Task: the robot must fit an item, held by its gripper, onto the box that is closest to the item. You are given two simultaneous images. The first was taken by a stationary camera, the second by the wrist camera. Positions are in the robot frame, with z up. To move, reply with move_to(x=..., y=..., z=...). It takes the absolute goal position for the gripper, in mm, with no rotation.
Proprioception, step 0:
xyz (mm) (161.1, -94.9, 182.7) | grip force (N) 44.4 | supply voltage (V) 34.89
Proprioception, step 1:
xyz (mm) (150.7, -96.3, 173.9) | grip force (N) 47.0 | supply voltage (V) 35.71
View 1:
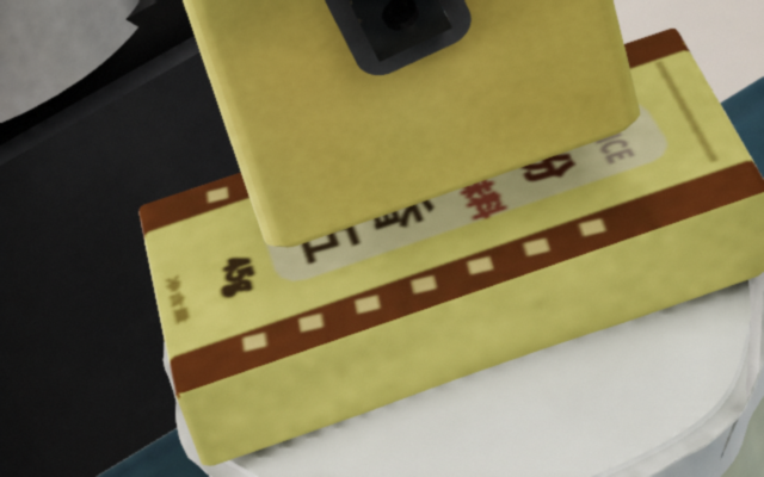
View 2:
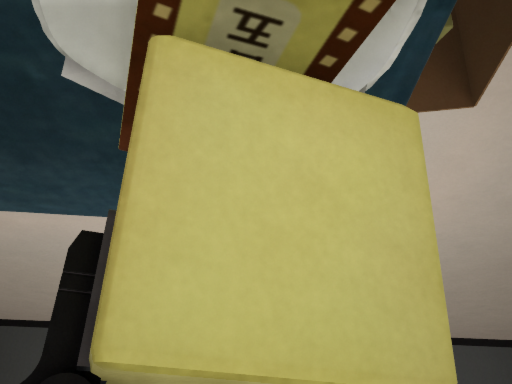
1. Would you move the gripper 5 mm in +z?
move_to(x=150.7, y=-96.3, z=178.9)

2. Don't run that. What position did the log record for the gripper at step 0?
(161.1, -94.9, 182.7)

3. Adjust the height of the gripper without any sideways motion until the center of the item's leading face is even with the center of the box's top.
move_to(x=150.7, y=-96.3, z=154.6)
